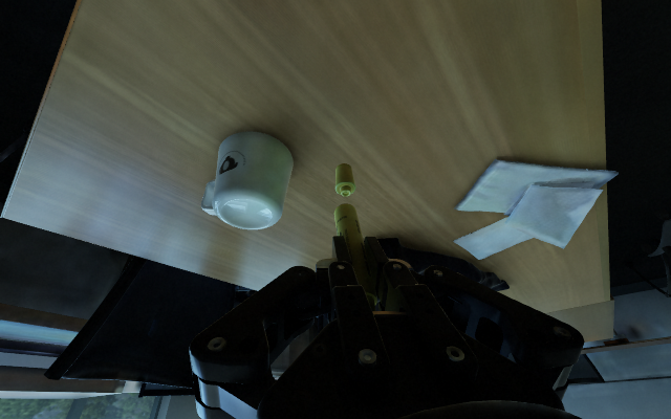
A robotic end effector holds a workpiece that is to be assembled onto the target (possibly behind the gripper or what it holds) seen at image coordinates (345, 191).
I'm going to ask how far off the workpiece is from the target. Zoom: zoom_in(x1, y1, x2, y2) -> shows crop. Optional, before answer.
zoom_in(290, 150, 400, 260)
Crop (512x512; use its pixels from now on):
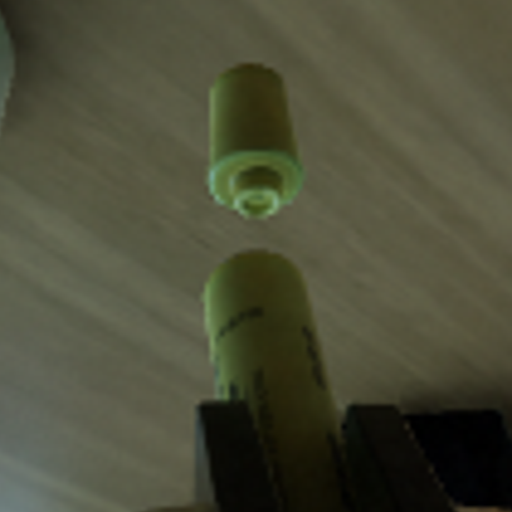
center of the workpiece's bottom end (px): (254,291)
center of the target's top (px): (258,195)
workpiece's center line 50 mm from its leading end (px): (290,476)
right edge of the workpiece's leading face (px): (305,285)
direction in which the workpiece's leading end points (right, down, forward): [-0.07, -0.52, 0.85]
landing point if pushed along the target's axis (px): (245,186)
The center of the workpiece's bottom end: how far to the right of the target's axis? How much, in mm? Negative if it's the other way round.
-2.3
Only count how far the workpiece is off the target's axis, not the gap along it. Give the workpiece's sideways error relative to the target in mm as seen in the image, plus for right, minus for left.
-2.3 mm
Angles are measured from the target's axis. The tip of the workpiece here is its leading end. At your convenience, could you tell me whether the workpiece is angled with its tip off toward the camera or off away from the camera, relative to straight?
Away
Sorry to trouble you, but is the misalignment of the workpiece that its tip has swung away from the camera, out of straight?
Yes
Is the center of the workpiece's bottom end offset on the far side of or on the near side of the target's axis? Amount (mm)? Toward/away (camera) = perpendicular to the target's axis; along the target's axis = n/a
near side, 3.0 mm
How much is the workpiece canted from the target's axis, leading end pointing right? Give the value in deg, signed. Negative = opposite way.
-3.3
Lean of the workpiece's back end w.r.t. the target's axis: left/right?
right
